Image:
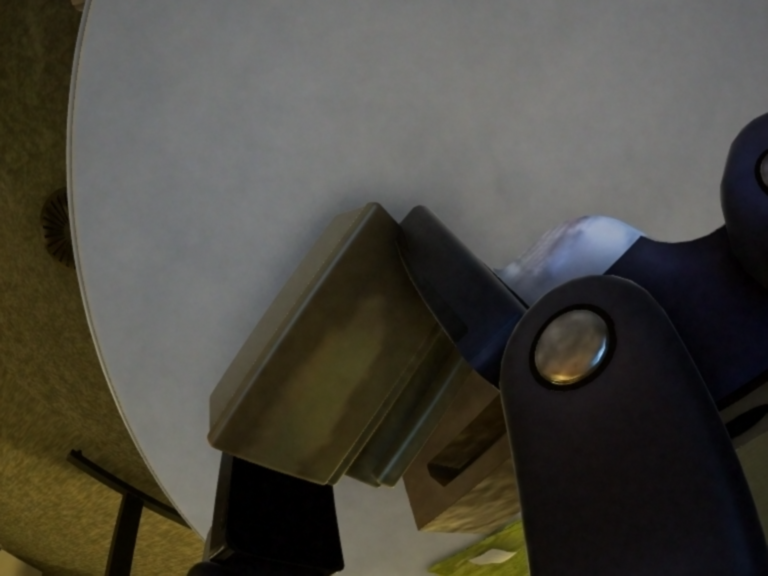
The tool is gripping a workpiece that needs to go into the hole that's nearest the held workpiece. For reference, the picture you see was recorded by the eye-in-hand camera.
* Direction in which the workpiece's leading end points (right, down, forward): [0.72, 0.57, 0.39]
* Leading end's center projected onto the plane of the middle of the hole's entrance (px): (485, 429)

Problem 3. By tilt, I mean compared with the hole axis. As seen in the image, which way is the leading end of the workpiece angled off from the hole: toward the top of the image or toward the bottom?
bottom

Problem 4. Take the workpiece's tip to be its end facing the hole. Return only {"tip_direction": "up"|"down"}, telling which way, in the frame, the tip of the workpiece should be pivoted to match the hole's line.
{"tip_direction": "up"}
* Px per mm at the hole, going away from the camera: 2.9
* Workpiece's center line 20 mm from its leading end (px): (366, 370)

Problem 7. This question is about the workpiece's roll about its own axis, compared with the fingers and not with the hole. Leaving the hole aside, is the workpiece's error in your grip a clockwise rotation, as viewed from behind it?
No

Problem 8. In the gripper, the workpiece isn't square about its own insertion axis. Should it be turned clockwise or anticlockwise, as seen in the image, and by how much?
clockwise, 26°

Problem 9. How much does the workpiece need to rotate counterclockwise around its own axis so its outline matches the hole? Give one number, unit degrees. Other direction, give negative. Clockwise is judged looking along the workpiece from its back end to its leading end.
-26
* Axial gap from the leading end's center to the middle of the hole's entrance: 17.7 mm
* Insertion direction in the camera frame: [0.80, 0.42, 0.42]

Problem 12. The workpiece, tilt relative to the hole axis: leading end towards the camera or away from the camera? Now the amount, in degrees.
1° away

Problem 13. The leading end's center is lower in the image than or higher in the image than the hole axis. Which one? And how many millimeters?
0.5 mm lower
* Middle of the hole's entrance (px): (487, 427)
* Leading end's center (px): (433, 413)

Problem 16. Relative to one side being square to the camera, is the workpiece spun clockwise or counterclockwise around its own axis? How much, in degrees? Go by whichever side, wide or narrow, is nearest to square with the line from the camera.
2° clockwise
